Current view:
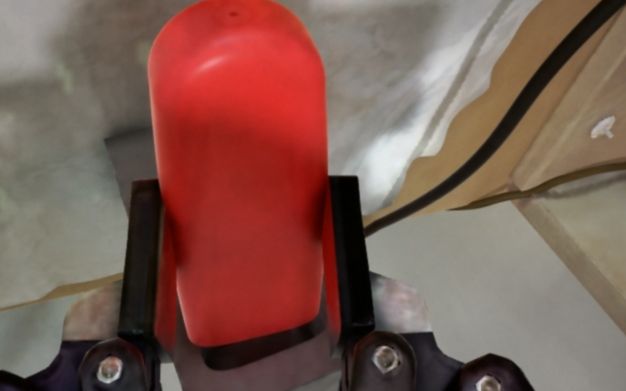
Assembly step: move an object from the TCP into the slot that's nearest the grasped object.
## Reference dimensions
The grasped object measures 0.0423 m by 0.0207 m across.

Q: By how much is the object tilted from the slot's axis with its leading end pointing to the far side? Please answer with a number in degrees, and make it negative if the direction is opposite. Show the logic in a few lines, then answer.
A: If it were straight, the object would be seen about 28° from end-on
It's seen about 29° from end-on
Its tail end leans 29 - 28 = 1° to the far side, so its leading end points to the near side
So: -1
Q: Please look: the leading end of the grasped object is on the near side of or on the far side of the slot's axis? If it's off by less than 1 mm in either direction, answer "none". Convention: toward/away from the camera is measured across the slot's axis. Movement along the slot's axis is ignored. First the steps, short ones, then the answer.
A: Leading end at [251, 308], slot at [262, 324]
Gap along the axis ≈ 6.2 mm
Pushed straight in, it lands at [251, 317]
Its miss has a component of 7.7 px to the far side
Scale that way ≈ 2.81 px/mm
Offset = 7.7 / 2.81 = 2.7 mm
So: far side
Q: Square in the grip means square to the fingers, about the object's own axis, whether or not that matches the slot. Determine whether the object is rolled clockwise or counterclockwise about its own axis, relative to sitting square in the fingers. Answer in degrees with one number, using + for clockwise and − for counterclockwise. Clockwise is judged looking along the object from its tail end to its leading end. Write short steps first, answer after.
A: Across its leading end, its midline runs from [185, 323] to [315, 293]
Square in the fingers, that would run from [184, 310] to [317, 305]
So it's rolled about 12° counterclockwise
So: -12
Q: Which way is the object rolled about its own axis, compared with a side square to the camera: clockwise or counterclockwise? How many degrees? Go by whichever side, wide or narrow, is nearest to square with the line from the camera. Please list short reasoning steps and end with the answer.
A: Across its leading end, its midline runs from [185, 323] to [315, 293]
Square to the camera, that would run from [184, 313] to [317, 302]
So it's rolled about 10° counterclockwise
So: counterclockwise, 10°
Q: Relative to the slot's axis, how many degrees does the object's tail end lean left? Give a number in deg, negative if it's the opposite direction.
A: 1
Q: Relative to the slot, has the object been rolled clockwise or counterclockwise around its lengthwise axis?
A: clockwise
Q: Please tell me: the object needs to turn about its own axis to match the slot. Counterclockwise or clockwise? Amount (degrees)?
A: counterclockwise, 8°
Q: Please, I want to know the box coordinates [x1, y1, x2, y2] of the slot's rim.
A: [194, 283, 327, 370]
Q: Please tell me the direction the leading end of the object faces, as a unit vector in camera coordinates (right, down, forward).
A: [0.00, 0.64, 0.77]
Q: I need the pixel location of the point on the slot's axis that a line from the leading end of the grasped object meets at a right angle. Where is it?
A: [262, 315]
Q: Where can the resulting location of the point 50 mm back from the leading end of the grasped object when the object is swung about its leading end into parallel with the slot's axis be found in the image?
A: [247, 212]
